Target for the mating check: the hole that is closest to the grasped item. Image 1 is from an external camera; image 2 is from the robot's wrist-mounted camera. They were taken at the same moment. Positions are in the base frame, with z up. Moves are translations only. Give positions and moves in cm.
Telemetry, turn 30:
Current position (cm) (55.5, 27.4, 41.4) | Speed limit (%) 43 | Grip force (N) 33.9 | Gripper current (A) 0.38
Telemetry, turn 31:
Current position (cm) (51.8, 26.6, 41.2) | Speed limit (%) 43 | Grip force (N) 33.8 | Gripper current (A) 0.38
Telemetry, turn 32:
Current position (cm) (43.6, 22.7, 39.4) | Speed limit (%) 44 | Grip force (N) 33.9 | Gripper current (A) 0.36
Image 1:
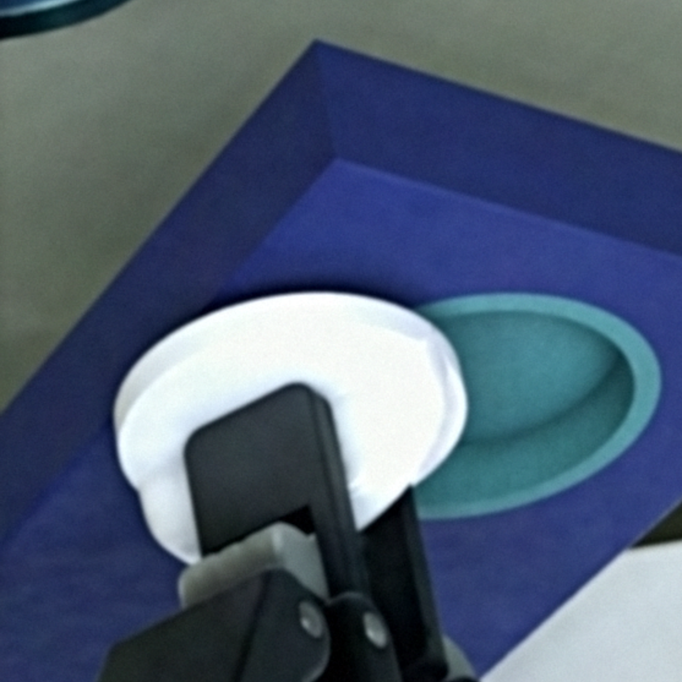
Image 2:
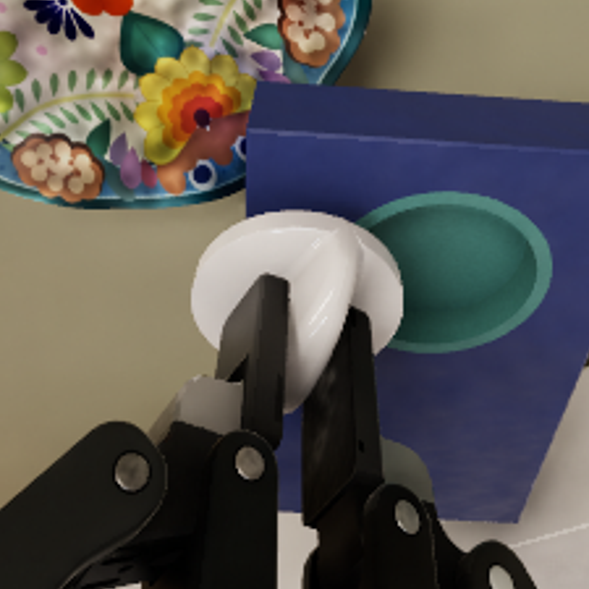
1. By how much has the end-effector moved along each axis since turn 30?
(-11.9, -4.7, -2.0)

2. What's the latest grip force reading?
33.9 N

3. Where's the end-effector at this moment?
(43.6, 22.7, 39.4)

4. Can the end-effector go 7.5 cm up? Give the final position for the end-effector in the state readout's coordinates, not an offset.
(43.6, 22.7, 46.9)
